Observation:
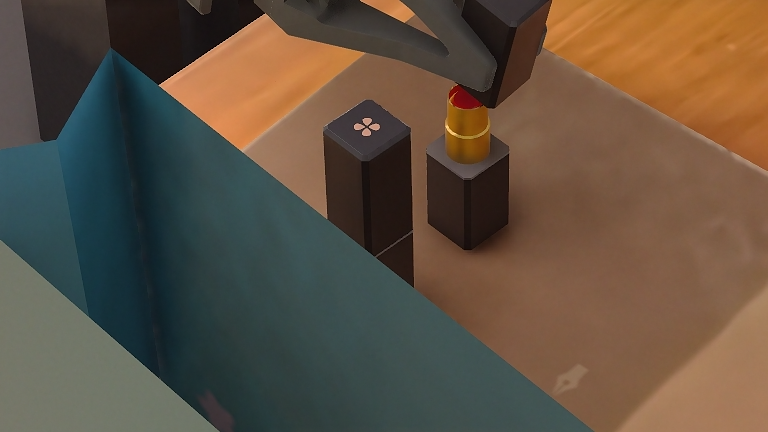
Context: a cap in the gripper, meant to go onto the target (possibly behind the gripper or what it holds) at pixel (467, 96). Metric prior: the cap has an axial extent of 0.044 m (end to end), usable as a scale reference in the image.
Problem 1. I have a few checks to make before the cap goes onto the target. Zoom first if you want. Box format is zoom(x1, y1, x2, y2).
zoom(400, 0, 570, 170)
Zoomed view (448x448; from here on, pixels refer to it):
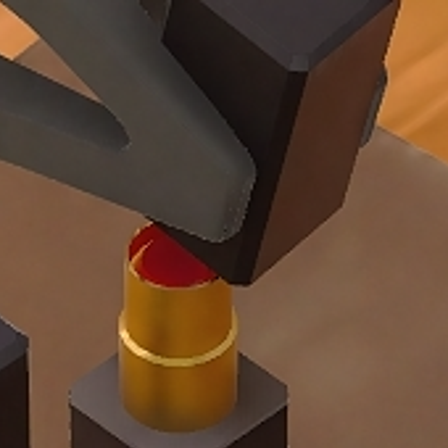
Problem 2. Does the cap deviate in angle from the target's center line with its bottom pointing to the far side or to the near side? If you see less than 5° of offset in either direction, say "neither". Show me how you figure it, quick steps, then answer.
If it were straight, the cap would be seen about 47° from end-on
It's seen about 38° from end-on
Its upper end leans 47 - 38 = 9° to the near side, so its bottom points to the far side
Answer: far side
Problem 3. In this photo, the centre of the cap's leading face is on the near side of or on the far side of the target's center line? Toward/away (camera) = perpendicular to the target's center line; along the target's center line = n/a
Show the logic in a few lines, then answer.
Bottom at [231, 194], target at [178, 253]
Gap along the axis ≈ 8.5 mm
Pushed straight on, it lands at [231, 246]
Its miss has a component of 7.2 px to the far side
Scale that way ≈ 5.72 px/mm
Offset = 7.2 / 5.72 = 1.3 mm
Answer: far side
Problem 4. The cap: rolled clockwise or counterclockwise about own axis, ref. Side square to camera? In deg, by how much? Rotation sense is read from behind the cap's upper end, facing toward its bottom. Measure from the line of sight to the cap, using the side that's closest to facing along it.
29° clockwise
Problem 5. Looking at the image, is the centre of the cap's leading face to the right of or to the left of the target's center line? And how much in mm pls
6.4 mm right
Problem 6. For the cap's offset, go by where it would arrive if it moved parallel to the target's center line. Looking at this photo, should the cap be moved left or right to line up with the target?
It should be moved left.
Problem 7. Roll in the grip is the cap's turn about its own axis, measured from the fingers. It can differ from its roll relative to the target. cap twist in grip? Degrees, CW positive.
-5°
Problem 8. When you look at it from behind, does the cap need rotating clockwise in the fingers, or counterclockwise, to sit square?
clockwise
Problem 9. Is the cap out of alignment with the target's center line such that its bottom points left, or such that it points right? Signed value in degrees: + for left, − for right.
9
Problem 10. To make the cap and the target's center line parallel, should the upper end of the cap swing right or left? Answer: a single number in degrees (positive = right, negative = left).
-9
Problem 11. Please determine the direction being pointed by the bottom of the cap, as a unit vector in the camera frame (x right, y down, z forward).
[-0.13, 0.55, 0.82]
